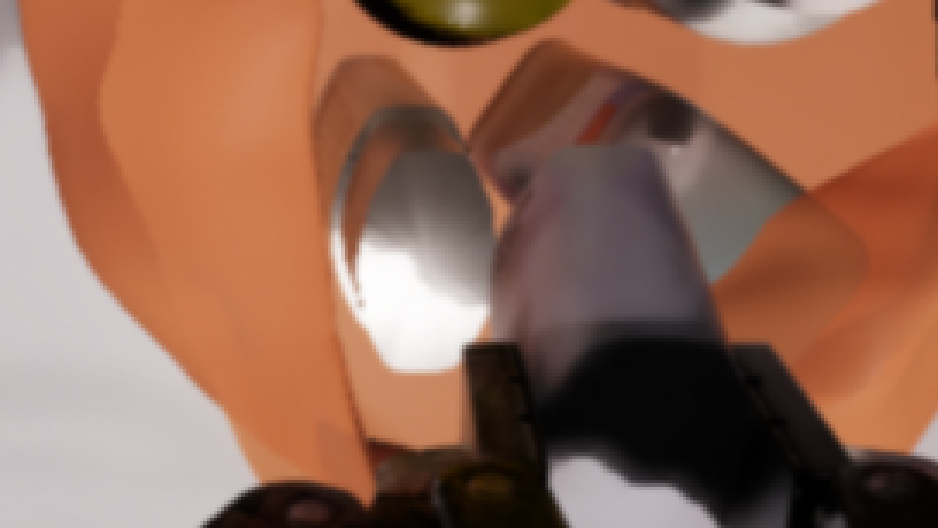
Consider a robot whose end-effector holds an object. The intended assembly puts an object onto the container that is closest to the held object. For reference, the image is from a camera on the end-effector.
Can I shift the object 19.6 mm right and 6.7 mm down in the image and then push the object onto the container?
No. That move goes the wrong way. Tilt the object's rear end 6° right and 17° up in the image, pivoting on its leading end. Shift the object 19.6 mm left and 6.7 mm down in the image. Then push it straight on.
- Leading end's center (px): (585, 279)
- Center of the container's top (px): (428, 264)
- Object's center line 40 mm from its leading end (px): (626, 456)
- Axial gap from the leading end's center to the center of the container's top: 30.6 mm
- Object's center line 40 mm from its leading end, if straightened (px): (669, 378)
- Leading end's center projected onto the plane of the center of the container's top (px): (540, 226)
